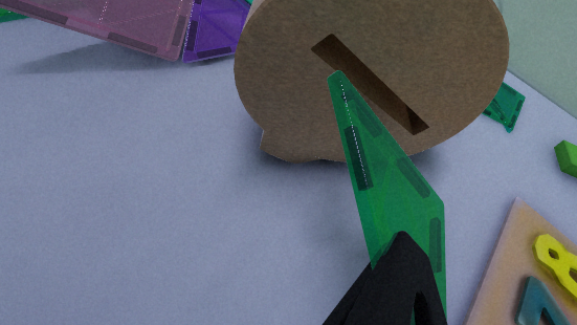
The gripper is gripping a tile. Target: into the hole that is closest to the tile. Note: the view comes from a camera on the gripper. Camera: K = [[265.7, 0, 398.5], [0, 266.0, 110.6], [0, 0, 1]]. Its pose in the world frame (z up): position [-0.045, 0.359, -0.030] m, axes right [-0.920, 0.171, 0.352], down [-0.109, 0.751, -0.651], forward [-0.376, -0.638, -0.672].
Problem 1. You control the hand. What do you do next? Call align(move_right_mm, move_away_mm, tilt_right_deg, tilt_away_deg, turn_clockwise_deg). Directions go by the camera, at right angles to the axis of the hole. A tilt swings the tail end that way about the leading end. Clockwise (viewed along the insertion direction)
align(-0.4, 0.2, 15, 24, 1)

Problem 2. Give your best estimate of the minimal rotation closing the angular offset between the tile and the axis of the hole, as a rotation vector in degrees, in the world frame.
[-14, 0, 24]

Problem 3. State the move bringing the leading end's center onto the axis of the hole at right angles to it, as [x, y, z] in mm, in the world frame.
[0.3, 0.0, -0.4]
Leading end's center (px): (392, 146)
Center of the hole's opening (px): (382, 96)
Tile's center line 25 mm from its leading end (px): (380, 193)
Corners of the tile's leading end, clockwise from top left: (329, 77), (341, 69), (443, 202), (432, 206)
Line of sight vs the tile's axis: 37°
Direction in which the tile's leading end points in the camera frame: [0.13, -0.47, 0.87]
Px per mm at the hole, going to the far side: 1.5
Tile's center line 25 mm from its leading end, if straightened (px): (404, 209)
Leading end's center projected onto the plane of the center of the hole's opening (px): (383, 95)
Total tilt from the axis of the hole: 28°
